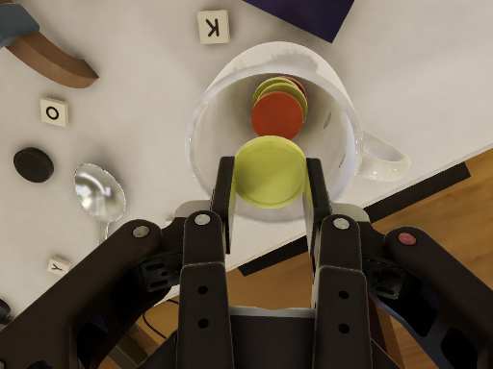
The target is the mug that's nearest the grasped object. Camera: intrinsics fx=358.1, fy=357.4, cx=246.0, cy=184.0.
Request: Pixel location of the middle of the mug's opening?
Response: (271, 155)
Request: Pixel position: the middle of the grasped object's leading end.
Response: (269, 170)
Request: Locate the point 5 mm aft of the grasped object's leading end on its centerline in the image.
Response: (269, 175)
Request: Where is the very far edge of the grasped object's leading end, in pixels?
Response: (265, 202)
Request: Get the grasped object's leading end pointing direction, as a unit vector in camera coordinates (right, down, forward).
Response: [0.05, -0.50, 0.86]
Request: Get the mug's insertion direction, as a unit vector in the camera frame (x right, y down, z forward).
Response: [0.12, -0.50, 0.86]
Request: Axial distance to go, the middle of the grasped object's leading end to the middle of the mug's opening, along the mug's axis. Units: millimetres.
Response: 13.7 mm
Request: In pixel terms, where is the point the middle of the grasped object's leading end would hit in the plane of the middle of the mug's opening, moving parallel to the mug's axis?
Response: (271, 156)
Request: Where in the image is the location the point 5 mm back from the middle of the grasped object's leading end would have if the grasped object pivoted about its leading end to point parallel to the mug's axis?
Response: (269, 175)
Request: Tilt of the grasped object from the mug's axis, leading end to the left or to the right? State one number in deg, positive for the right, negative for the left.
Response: -4
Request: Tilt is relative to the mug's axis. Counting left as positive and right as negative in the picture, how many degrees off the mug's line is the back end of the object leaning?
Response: -4°
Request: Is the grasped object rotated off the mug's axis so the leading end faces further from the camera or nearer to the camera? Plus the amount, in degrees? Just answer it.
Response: 0°
